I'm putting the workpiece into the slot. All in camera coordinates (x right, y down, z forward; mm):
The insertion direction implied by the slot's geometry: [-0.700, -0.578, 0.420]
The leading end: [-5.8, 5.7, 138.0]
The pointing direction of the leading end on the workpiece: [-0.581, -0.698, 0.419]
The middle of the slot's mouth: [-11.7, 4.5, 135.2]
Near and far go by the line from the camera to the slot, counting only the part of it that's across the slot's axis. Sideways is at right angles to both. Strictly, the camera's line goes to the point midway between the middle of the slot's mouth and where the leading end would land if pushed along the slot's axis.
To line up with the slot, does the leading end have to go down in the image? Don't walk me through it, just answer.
yes
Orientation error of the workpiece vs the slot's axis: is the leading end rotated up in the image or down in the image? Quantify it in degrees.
up, 9.6°
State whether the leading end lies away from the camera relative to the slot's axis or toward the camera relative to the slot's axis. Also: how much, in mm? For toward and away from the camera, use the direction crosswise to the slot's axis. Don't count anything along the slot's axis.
away, 4.5 mm
